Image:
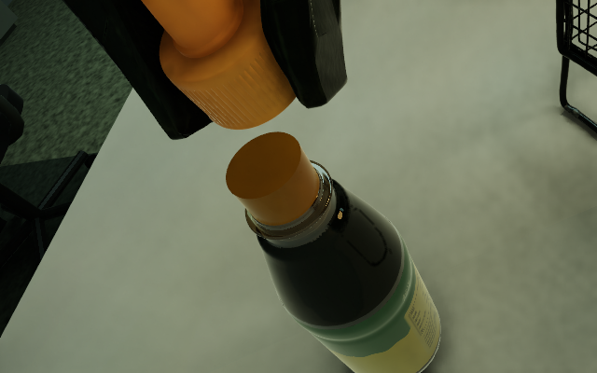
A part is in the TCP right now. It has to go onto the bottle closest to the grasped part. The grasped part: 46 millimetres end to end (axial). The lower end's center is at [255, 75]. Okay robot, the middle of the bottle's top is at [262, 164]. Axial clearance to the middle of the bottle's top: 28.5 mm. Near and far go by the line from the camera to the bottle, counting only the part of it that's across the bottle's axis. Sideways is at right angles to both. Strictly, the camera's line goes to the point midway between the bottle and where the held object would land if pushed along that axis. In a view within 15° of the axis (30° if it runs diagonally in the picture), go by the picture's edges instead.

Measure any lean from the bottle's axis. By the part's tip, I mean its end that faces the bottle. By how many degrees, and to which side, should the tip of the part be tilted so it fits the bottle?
8° to the left
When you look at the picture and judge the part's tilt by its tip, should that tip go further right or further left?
The tip should go further left.
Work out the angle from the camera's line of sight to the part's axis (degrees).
48°
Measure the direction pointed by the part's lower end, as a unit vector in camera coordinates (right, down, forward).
[0.43, 0.37, 0.82]
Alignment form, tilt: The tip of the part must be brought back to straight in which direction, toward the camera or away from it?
The tip must be brought back 10° toward the camera.
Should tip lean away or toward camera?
toward
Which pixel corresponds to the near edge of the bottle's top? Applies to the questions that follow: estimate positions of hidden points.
[278, 189]
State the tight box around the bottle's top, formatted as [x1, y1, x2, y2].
[226, 132, 301, 199]
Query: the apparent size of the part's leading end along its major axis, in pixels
125 px
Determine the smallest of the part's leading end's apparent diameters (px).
86 px
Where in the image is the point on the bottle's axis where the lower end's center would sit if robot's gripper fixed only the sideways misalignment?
[212, 97]
